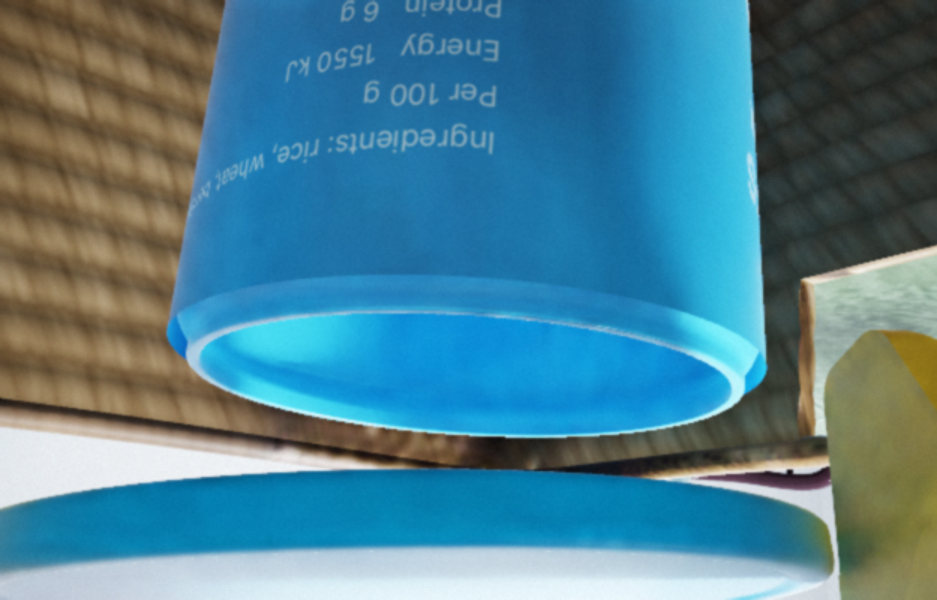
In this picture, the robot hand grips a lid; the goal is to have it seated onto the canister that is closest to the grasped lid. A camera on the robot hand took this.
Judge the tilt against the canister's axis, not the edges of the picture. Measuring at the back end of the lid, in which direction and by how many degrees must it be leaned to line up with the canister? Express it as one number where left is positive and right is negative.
+4°
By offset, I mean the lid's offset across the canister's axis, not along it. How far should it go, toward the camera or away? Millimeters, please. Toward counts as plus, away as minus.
-27.0 mm
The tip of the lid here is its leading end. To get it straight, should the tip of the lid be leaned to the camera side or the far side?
Lean it 6° to the camera side.
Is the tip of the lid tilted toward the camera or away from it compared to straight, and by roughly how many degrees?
Away from the camera, 6°
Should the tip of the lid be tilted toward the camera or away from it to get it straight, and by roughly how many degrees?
Toward the camera, 6°
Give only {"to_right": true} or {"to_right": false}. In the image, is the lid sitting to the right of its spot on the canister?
{"to_right": false}
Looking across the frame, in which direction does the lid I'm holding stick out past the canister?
To the left.
